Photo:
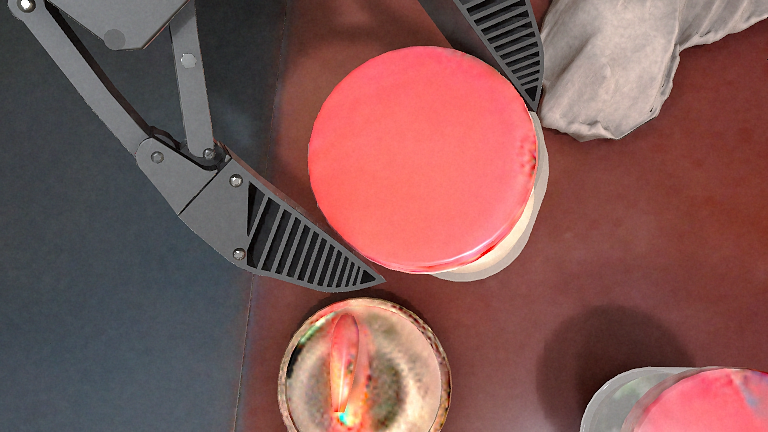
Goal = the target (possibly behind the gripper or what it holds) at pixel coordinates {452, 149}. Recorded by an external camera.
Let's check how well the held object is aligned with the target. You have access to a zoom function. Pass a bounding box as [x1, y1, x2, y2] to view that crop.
[220, 0, 590, 370]
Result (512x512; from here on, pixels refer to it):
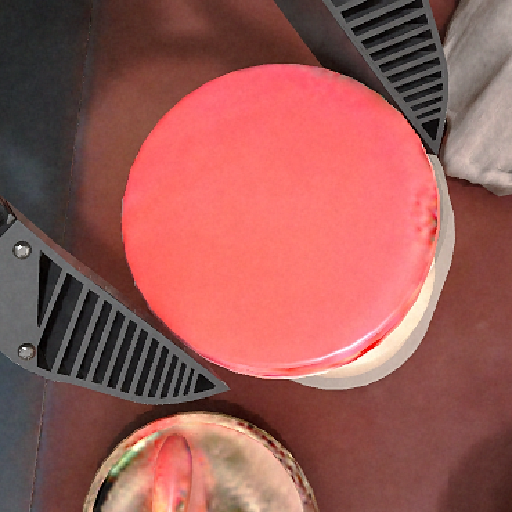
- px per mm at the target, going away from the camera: 3.7
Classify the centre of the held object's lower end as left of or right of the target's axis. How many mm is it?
left, 11 mm
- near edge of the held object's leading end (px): (312, 376)
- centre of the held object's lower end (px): (281, 229)
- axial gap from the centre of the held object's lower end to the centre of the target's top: 16 mm
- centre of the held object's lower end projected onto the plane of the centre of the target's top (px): (286, 246)
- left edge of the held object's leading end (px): (136, 261)
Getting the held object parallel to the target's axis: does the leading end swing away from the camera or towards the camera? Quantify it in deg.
towards, 1 degree
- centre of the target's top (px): (321, 206)
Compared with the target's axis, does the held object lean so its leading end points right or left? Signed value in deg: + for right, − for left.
0
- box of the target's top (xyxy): [198, 89, 450, 330]
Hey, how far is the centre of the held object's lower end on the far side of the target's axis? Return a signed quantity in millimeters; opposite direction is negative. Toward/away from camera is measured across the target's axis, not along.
-8
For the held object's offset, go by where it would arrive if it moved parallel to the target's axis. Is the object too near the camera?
Yes
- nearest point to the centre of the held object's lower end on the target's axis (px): (318, 186)
